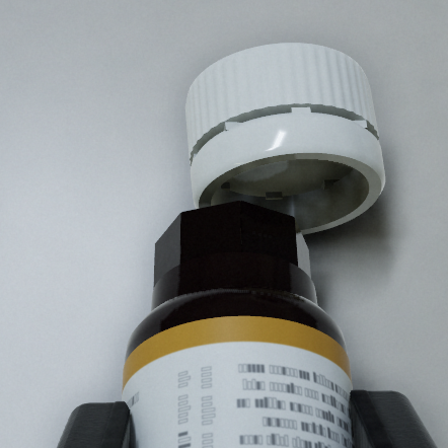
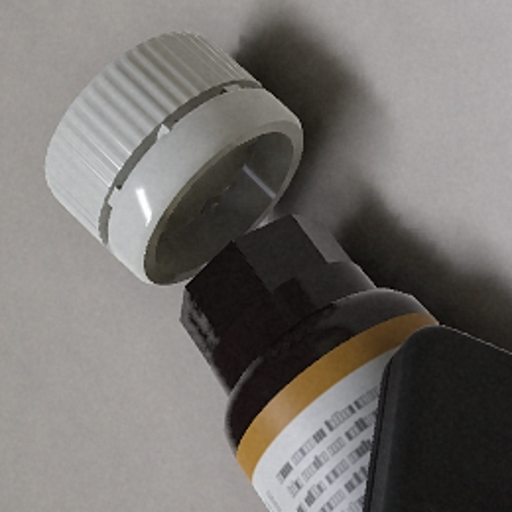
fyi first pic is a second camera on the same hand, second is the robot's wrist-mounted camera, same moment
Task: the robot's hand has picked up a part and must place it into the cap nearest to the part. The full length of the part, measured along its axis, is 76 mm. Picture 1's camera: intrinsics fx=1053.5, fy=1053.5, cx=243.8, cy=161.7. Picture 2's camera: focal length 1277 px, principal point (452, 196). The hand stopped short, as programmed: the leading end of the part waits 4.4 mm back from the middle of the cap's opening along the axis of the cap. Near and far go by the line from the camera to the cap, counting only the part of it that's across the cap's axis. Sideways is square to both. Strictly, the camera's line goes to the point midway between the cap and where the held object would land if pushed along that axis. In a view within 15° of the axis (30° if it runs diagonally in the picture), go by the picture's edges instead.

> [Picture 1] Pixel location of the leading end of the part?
(232, 246)
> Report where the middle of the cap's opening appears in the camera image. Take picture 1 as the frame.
(290, 198)
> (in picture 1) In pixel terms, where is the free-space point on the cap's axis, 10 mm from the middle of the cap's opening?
(300, 277)
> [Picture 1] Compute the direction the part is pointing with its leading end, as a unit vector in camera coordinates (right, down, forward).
[-0.04, -0.77, 0.63]
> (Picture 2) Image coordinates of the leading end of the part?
(251, 270)
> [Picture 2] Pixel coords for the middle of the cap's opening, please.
(226, 204)
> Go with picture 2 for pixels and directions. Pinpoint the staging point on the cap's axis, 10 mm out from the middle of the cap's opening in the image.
(295, 268)
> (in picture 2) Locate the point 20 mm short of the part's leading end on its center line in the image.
(359, 419)
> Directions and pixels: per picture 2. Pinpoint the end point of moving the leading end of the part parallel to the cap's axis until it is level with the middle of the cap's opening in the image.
(223, 243)
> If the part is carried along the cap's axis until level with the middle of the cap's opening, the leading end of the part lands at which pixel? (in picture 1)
(229, 212)
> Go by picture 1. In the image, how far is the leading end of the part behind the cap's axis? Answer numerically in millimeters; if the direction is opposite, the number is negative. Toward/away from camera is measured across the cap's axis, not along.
2.1
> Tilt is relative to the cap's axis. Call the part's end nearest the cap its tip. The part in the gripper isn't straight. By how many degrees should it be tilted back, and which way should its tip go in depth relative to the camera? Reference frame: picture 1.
10.4°, tip toward the camera
